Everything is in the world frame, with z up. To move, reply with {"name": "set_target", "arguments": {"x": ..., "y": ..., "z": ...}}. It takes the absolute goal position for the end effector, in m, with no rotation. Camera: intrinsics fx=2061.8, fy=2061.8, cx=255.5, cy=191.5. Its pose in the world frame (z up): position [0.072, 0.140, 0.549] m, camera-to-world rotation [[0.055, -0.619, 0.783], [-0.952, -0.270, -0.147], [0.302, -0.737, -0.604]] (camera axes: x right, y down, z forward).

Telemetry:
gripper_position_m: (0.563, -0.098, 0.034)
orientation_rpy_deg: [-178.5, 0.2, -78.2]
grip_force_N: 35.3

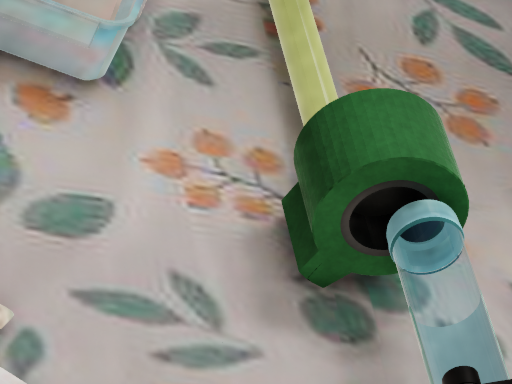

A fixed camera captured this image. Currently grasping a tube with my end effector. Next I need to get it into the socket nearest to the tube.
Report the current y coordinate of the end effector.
-0.098 m
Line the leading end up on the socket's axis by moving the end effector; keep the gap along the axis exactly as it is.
{"name": "set_target", "arguments": {"x": 0.560, "y": -0.086, "z": 0.032}}
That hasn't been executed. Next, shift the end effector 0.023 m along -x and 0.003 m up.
{"name": "set_target", "arguments": {"x": 0.540, "y": -0.098, "z": 0.037}}
